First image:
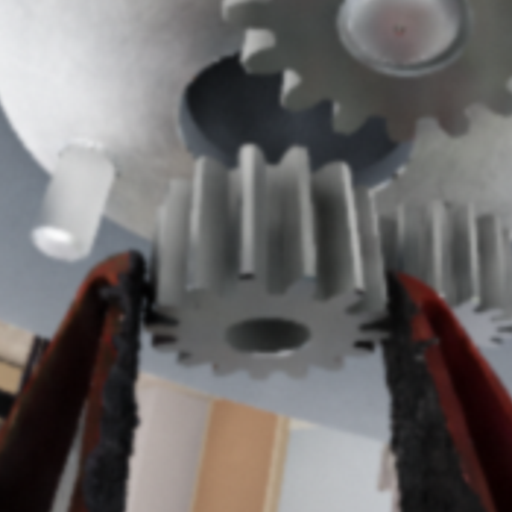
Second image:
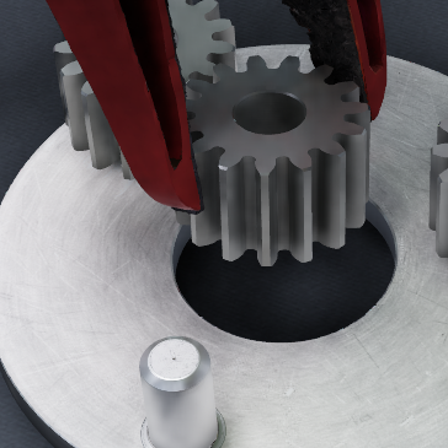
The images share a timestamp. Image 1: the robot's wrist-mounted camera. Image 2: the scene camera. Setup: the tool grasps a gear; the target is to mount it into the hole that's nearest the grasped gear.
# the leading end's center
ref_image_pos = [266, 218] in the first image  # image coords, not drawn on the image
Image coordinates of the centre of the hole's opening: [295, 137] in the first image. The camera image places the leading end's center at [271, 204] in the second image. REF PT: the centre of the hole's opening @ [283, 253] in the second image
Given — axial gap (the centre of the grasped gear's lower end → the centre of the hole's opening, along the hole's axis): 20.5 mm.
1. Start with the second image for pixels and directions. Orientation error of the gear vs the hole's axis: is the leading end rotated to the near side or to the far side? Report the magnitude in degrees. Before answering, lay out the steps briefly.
If it were straight, the gear would be seen about 42° from end-on
It's seen about 51° from end-on
Its tail end leans 51 - 42 = 9° to the far side, so its leading end points to the near side
Final answer: 9° to the near side
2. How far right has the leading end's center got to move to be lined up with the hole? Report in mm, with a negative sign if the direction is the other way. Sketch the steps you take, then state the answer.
Leading end at [271, 204], hole at [283, 253]
Gap along the axis ≈ 20.5 mm
Pushed straight in, it lands at [275, 264]
Its miss has a component of 9.3 px left
Scale that way ≈ 4.42 px/mm
Offset = 9.3 / 4.42 = 2.1 mm
Final answer: 2.1
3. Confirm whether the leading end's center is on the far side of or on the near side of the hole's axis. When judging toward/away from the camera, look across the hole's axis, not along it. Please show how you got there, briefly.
The second image: leading end at [271, 204], hole at [283, 253]
The first image: leading end at [266, 218], hole at [295, 137]
Let g be the gap along the axis, d the offset away from the second image's camera, and s the offset to the right in the second image
s ≈ -2.1 mm
In the second image it looks 10.9 mm out along the axis: 0.65 g + 0.76 d = 10.9
In the first image it looks 16.3 mm out along the axis: 0.77 g - 0.45 d + 0.45 s = 16.3
Solving: g = 20.5 mm, d = -3.2 mm
Final answer: Near side
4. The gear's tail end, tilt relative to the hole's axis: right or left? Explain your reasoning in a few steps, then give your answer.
Leading end at [271, 204]
20 mm back along its center line: [269, 131]
If it were straight, that would be at [267, 141]
The difference has a component of 3.0 px right
At about 4.72 px/mm, that's 3.0 / 4.72 = 0.6 mm
Its tail end leans asin(0.6 / 20) = 2° that way, so its leading end points left
Final answer: Right
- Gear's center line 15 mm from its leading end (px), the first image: [266, 286]
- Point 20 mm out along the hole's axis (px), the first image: [285, 216]
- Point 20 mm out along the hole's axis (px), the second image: [280, 194]
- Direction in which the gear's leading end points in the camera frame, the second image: [0.03, 0.76, 0.65]
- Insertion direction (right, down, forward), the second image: [0.06, 0.65, 0.76]
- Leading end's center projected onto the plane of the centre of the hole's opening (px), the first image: [277, 137]
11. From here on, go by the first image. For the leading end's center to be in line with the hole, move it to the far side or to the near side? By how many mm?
0.9 mm to the near side
